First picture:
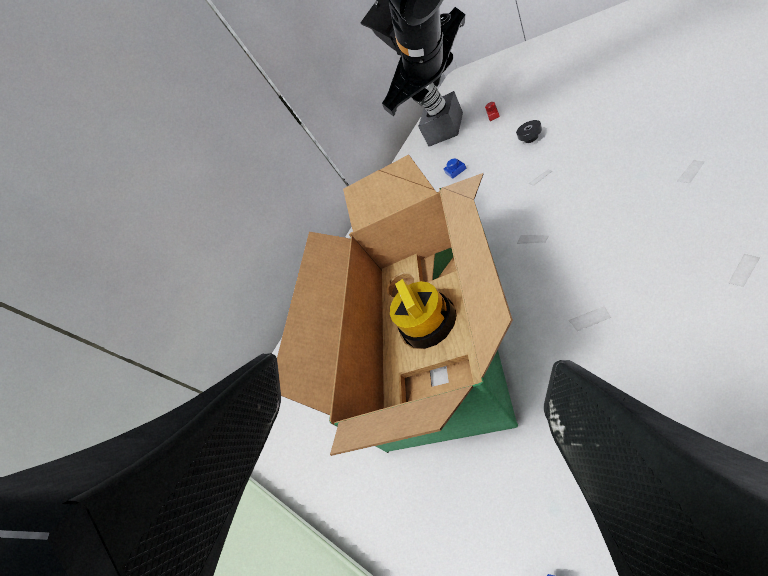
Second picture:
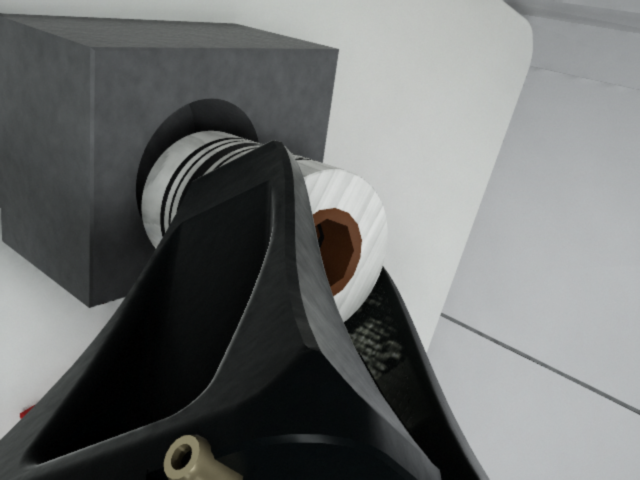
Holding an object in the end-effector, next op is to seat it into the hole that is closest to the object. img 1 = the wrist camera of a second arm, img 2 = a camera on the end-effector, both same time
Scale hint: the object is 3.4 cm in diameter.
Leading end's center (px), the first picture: (437,107)
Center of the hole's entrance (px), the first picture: (436,110)
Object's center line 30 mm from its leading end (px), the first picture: (427,94)
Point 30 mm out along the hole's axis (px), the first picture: (429,94)
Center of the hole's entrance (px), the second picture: (202,175)
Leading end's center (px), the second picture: (207,200)
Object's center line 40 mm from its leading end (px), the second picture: (305,247)
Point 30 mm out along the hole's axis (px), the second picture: (288,215)
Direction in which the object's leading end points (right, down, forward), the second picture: [-0.62, -0.28, 0.74]
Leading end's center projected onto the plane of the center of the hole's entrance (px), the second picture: (194,194)
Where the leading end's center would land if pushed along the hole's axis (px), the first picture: (438,109)

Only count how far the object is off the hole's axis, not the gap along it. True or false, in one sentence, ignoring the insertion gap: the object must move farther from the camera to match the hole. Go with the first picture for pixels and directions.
True, it must move farther from the camera.

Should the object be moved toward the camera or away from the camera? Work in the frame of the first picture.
away from the camera

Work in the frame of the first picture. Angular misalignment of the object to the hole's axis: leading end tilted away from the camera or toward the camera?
Away

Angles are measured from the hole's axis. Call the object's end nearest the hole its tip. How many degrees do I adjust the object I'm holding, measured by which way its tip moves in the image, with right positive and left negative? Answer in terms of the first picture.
-9°

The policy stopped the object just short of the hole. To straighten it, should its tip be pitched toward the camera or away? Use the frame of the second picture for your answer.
Its tip should be pitched toward the camera.
